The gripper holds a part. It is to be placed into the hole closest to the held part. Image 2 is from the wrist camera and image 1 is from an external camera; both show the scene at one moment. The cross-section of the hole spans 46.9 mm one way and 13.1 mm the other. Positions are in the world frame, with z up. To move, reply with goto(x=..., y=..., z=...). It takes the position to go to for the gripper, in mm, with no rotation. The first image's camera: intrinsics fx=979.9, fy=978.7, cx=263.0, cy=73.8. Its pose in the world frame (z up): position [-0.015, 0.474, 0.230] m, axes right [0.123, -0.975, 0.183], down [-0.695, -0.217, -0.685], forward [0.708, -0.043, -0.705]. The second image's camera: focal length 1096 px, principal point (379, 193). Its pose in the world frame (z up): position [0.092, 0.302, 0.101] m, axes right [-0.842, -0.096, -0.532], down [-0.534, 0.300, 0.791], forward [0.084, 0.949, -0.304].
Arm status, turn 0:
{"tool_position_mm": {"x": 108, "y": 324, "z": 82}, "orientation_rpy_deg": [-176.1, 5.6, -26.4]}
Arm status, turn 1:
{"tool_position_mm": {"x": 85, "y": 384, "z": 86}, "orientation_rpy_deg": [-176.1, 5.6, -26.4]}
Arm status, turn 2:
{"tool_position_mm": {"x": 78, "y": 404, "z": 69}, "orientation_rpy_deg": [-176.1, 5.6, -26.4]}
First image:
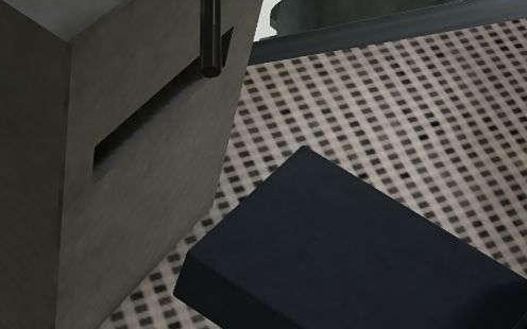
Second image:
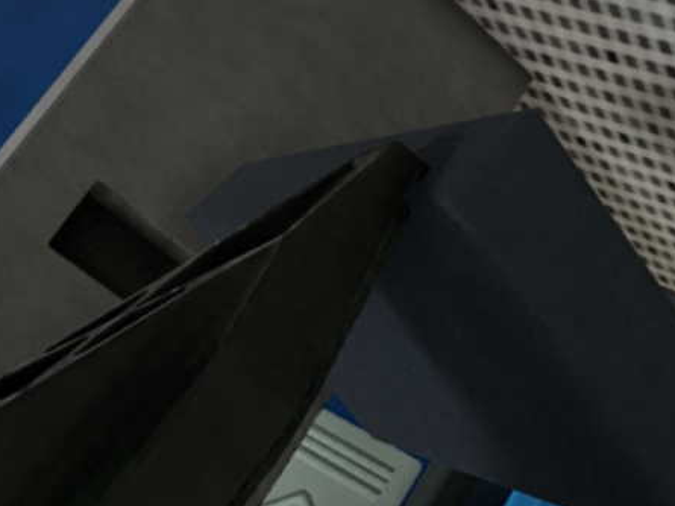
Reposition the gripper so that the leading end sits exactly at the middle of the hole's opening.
goto(x=98, y=424, z=75)
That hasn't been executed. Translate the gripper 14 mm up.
goto(x=78, y=404, z=83)
